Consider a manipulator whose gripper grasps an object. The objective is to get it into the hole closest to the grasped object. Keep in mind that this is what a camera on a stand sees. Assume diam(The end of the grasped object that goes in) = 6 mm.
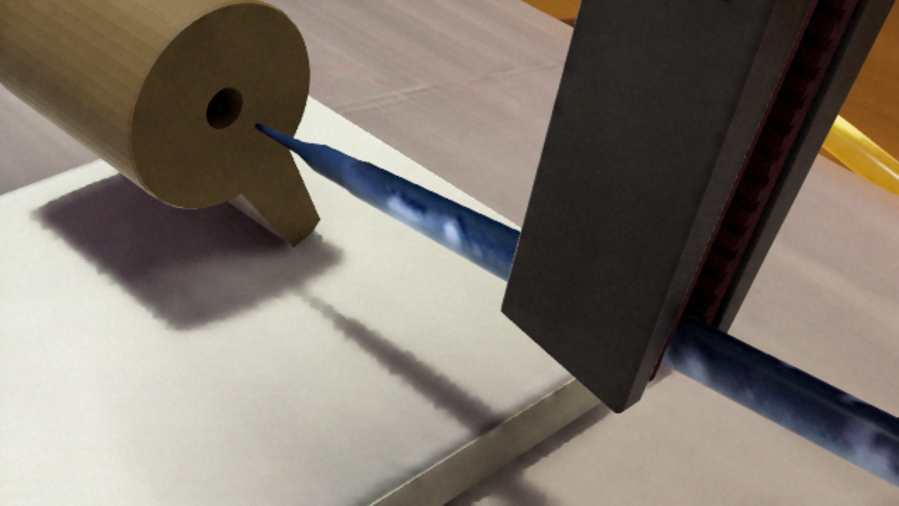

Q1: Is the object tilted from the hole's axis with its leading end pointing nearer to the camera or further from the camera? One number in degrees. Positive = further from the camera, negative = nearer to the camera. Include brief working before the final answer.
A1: If it were straight, the object would be seen about 47° from end-on
It's seen about 44° from end-on
Its back end leans 47 - 44 = 3° nearer to the camera, so its leading end points further from the camera
Answer: 3
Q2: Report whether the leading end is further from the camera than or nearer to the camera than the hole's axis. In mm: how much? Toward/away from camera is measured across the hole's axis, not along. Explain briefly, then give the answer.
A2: Leading end at [256, 125], hole at [224, 108]
Gap along the axis ≈ 1.9 mm
Pushed straight in, it lands at [249, 121]
Its miss has a component of 28.2 px further from the camera
Scale that way ≈ 4.17 px/mm
Offset = 28.2 / 4.17 = 6.8 mm
Answer: Further, 6.8 mm
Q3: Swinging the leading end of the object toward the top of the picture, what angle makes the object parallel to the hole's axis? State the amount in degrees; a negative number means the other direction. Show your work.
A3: Leading end at [256, 125]
50 mm back along its center line: [465, 231]
If it were straight, that would be at [463, 258]
The difference has a component of 23.2 px toward the top of the picture
At about 6.67 px/mm, that's 23.2 / 6.67 = 3.5 mm
Its back end leans asin(3.5 / 50) = 4° that way, so its leading end points toward the bottom of the picture
Answer: 4
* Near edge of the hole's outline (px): [210, 99]
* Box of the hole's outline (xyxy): [206, 87, 242, 129]
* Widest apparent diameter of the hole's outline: 46 px
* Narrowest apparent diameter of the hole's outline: 32 px
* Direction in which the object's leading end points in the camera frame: [-0.70, -0.37, 0.61]
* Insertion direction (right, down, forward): [-0.70, -0.45, 0.56]
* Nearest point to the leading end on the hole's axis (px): [231, 112]
